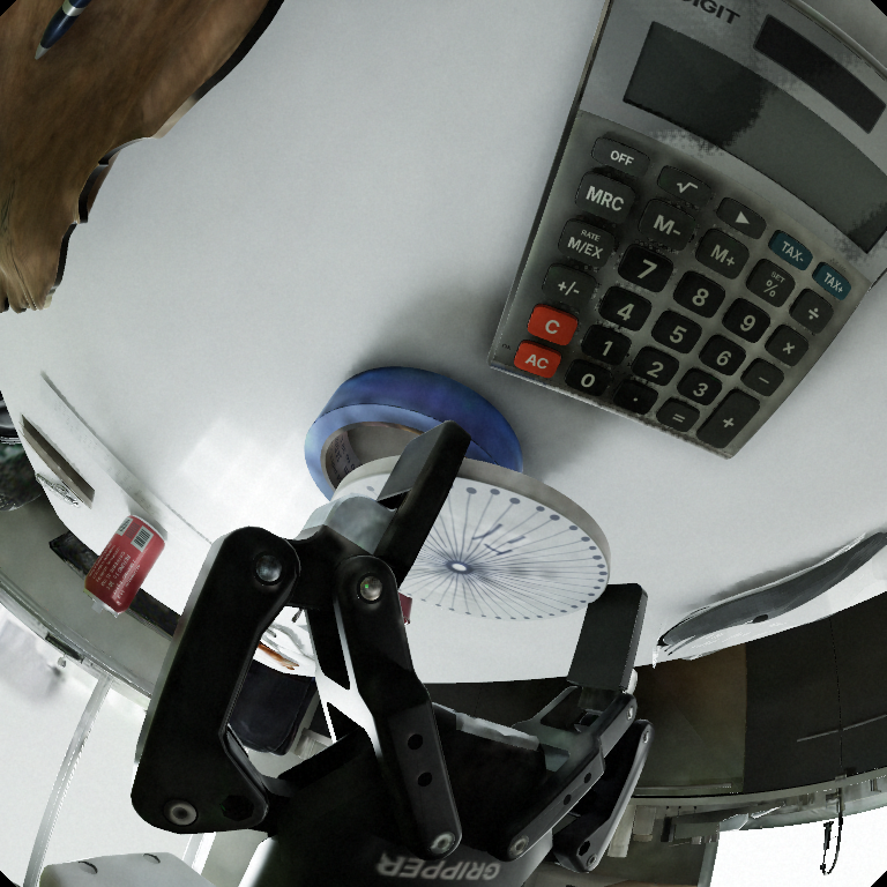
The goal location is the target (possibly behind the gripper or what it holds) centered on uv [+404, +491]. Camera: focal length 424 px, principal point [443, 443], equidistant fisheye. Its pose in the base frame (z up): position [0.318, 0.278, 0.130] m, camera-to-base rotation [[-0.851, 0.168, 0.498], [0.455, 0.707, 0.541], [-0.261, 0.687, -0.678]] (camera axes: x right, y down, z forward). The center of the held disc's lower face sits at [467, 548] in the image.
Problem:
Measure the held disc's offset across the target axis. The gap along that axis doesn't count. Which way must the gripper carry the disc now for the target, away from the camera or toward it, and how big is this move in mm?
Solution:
Away from the camera, 18 mm.
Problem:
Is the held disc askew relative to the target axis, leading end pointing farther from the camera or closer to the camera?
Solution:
Closer
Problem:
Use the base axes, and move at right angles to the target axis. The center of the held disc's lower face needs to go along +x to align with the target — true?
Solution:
Yes
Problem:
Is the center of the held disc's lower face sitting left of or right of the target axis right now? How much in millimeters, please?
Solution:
31 mm right
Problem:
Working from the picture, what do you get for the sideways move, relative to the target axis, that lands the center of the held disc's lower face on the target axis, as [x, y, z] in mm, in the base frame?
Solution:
[34.9, -6.3, 0.0]
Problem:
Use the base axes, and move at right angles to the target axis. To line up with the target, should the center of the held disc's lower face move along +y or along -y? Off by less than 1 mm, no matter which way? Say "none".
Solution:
-y
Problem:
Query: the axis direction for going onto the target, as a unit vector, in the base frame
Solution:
[0.00, 0.00, -1.00]
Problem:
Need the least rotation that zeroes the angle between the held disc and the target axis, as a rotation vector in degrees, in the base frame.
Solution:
[2, -1, 0]
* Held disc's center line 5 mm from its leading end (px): [464, 560]
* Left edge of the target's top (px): [303, 454]
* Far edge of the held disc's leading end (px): [441, 593]
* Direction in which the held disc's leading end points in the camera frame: [0.27, -0.71, 0.65]
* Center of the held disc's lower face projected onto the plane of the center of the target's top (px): [482, 491]
